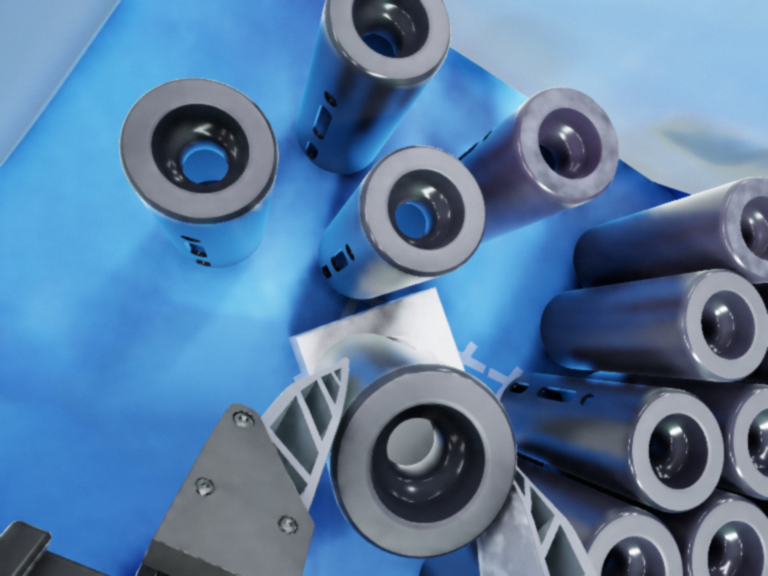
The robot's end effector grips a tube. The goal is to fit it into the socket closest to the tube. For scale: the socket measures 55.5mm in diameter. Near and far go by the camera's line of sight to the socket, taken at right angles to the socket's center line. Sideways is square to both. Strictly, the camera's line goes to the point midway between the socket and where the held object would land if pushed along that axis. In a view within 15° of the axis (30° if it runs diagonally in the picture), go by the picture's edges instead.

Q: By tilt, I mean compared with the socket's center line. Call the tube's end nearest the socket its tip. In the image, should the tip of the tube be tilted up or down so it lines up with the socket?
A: down

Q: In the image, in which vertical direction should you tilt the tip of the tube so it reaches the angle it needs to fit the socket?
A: Down

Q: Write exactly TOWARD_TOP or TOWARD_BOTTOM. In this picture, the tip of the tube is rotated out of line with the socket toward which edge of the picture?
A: TOWARD_TOP

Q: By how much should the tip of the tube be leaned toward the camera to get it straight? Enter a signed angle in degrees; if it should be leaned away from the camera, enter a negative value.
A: 3°

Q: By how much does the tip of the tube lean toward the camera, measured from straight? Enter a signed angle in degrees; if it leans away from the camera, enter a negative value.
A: -3°

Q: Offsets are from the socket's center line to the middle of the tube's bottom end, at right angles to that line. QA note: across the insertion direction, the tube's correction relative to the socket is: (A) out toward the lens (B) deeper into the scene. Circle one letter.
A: B

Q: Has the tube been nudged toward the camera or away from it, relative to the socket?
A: Toward it

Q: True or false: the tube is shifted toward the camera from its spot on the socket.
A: True
